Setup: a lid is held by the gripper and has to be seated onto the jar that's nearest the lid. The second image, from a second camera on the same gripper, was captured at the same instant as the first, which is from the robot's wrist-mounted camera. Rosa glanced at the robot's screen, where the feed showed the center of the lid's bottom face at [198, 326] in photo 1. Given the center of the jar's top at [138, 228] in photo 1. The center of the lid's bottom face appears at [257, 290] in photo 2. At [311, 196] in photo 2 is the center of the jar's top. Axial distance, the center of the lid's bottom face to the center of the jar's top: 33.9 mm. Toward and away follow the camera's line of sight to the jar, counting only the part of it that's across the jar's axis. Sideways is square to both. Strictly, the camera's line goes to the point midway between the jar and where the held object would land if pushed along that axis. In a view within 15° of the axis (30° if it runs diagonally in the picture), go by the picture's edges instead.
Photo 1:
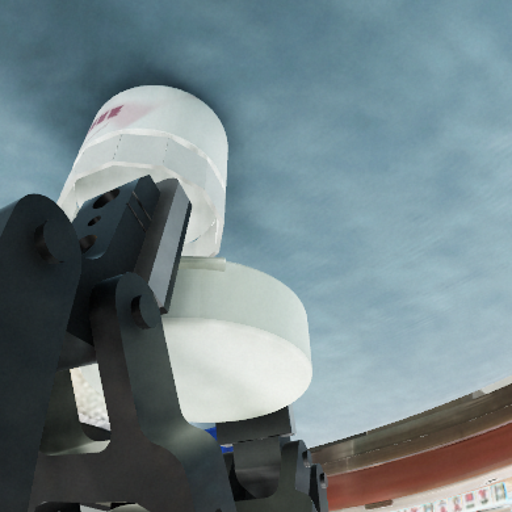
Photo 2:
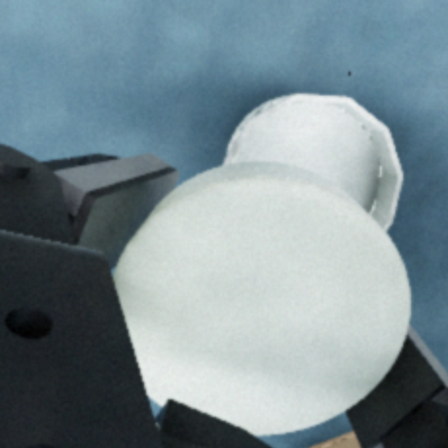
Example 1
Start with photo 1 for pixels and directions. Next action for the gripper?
Move the lid 20 mm left and 5 mm farther from the camera. Then slide it straight on.
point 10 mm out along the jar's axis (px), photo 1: [132, 253]
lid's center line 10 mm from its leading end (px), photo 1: [196, 361]
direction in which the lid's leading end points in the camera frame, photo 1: [0.03, -0.72, 0.69]
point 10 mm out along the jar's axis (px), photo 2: [317, 204]
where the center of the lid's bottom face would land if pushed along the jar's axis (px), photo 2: [252, 238]
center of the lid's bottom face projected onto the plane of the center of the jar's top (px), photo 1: [206, 227]
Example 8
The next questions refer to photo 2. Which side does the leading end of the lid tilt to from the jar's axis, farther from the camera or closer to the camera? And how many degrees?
0.6 degrees closer
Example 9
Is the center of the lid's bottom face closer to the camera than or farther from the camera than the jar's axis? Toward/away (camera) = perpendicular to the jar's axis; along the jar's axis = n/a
farther
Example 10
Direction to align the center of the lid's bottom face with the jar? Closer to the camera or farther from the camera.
closer
